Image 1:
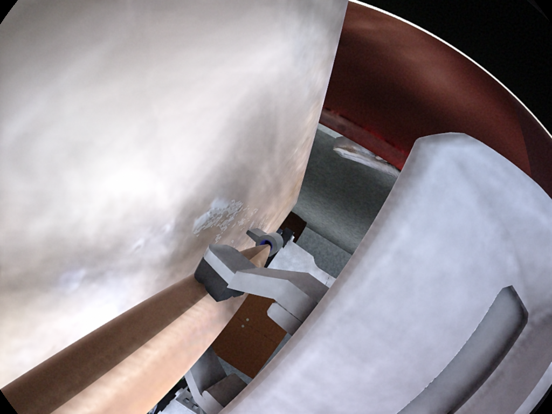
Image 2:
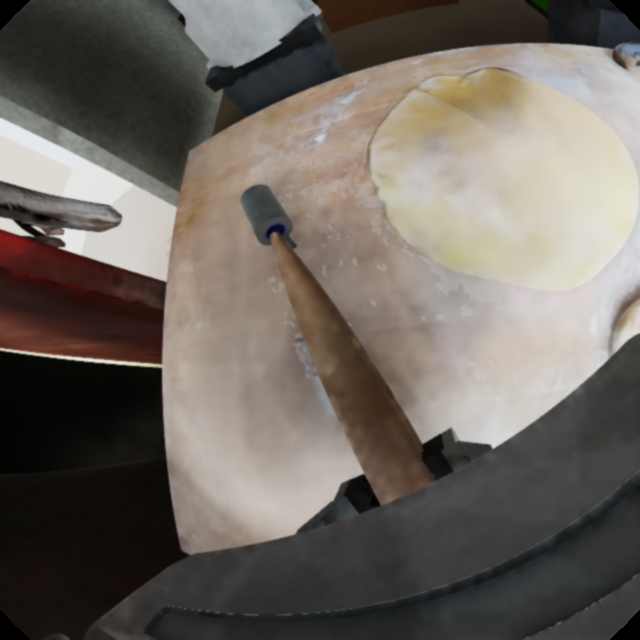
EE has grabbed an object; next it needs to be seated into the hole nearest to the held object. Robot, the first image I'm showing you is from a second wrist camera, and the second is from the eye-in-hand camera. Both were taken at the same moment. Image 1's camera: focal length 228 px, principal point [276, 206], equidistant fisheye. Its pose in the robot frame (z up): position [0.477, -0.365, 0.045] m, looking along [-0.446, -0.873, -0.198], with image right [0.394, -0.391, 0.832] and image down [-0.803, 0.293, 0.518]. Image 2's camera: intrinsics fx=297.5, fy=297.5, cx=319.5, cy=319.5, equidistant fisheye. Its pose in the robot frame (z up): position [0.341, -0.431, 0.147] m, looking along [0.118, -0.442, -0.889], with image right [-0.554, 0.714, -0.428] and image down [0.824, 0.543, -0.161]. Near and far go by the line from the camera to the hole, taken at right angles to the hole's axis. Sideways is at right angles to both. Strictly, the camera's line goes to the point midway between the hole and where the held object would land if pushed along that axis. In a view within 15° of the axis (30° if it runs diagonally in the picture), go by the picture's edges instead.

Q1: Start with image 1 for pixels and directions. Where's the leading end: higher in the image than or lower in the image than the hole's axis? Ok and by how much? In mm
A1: lower, 1.9 mm

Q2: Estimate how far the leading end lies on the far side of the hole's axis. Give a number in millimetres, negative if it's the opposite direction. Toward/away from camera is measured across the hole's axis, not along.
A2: -2.0

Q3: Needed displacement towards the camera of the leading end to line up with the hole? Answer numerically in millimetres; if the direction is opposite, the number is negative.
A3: -2.0

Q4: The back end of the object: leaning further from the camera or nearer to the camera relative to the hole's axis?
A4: nearer

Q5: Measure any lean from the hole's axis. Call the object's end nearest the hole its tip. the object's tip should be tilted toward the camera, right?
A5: yes

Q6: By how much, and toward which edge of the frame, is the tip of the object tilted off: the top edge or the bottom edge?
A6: 3° toward the top edge

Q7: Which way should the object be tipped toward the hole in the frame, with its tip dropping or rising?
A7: dropping
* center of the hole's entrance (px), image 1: [266, 246]
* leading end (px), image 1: [267, 247]
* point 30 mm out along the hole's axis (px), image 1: [257, 250]
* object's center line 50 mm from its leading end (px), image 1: [256, 257]
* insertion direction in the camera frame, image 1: [0.22, 0.03, 0.98]
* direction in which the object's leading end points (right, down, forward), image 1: [0.16, 0.00, 0.99]
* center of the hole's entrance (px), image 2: [275, 231]
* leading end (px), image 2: [273, 234]
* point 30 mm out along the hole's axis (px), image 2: [295, 266]
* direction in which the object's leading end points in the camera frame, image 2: [-0.43, -0.80, 0.42]
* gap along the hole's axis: 3.0 mm
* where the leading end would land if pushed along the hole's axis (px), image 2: [272, 231]
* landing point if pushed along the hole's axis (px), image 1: [268, 246]
